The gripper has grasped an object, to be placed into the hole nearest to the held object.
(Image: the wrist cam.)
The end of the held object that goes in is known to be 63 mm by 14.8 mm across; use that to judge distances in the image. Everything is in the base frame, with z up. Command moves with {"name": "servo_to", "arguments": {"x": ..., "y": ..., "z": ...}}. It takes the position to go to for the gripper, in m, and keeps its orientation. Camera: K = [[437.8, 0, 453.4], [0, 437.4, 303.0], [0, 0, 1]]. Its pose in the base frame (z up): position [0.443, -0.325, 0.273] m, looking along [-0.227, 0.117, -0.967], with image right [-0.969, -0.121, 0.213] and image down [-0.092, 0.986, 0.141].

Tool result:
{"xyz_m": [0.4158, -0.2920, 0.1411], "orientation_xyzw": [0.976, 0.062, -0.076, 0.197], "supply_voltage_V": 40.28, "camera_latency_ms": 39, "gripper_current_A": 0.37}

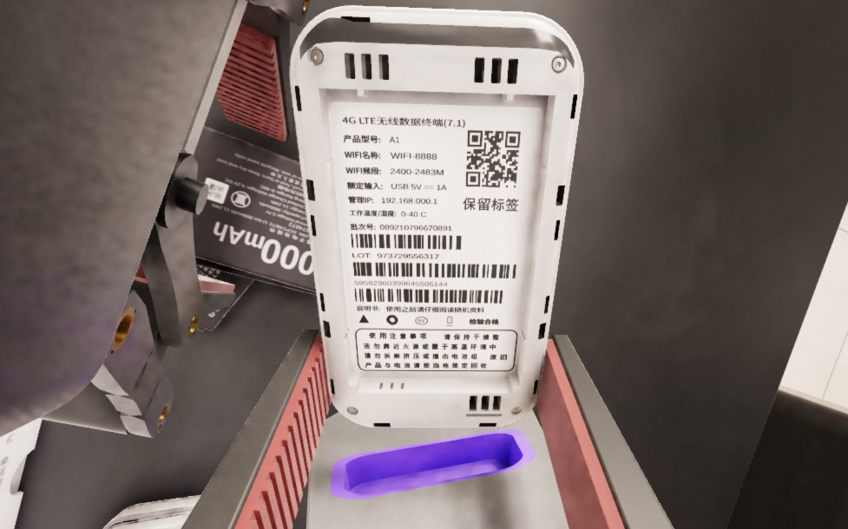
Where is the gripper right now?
[0.4158, -0.2920, 0.1411]

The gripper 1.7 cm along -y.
{"name": "servo_to", "arguments": {"x": 0.4158, "y": -0.3090, "z": 0.1411}}
